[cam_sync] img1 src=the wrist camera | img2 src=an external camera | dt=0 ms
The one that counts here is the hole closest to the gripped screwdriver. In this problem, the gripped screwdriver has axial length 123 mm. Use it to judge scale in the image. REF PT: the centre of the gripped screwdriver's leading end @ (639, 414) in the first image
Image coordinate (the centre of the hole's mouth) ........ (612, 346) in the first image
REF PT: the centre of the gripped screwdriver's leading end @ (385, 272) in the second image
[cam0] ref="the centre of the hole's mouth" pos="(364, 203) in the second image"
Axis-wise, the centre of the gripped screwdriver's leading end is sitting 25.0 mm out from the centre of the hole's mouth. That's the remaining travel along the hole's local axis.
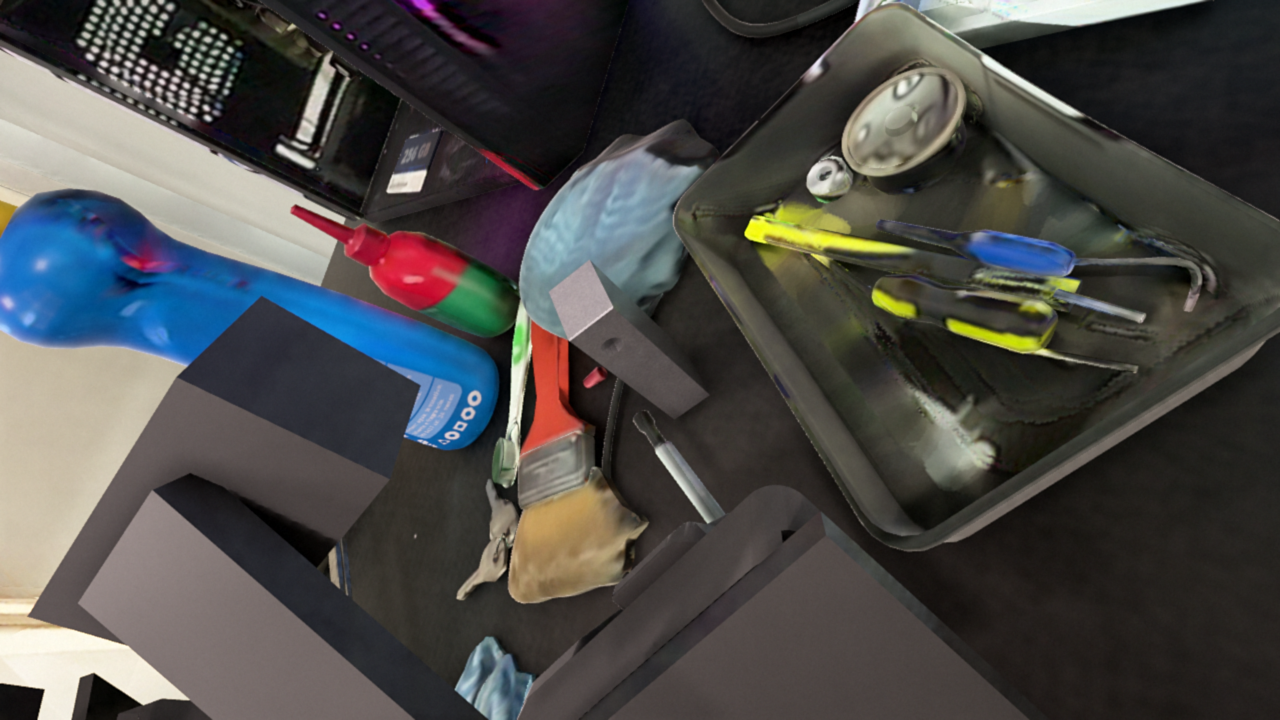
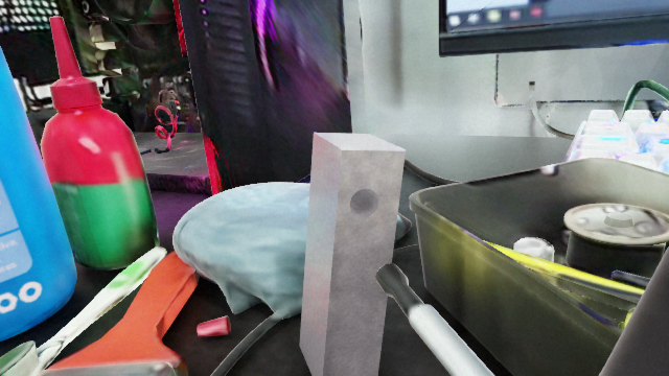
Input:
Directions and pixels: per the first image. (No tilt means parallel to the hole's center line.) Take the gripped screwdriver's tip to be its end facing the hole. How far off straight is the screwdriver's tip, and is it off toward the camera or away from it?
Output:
9°, toward the camera
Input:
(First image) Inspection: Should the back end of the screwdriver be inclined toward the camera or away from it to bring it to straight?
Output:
The back end should be inclined 9° toward the camera.
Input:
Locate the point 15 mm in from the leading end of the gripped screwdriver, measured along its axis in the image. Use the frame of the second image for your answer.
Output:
(423, 317)
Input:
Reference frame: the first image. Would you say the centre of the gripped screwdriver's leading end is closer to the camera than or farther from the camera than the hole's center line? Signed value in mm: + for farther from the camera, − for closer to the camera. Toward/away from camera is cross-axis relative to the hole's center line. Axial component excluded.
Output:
+9.3
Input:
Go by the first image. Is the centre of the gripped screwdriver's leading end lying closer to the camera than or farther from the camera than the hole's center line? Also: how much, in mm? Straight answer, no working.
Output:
9.3 mm farther
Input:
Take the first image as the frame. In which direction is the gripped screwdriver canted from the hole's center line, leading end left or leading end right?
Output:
Left
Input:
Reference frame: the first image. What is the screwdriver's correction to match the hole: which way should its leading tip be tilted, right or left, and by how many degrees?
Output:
Right, 11 degrees
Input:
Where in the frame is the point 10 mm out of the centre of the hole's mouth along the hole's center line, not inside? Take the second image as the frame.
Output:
(379, 215)
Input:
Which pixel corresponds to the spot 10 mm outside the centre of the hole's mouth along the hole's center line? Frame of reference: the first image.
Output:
(621, 366)
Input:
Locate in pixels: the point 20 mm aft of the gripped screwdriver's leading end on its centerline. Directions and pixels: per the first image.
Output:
(673, 460)
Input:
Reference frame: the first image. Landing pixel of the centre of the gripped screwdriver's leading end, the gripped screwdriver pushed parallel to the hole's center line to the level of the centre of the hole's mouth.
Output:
(615, 363)
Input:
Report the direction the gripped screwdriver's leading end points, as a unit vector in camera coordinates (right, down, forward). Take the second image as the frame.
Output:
[-0.42, -0.46, 0.78]
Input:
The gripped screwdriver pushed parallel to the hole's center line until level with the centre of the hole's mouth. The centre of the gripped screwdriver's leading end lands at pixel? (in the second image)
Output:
(348, 232)
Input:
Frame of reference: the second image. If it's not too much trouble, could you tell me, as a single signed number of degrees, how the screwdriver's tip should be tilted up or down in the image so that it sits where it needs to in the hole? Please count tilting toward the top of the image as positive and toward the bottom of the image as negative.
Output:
-12°
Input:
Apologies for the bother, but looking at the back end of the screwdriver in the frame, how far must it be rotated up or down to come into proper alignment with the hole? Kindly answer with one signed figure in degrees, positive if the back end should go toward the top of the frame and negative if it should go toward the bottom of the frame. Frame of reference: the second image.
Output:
+12°
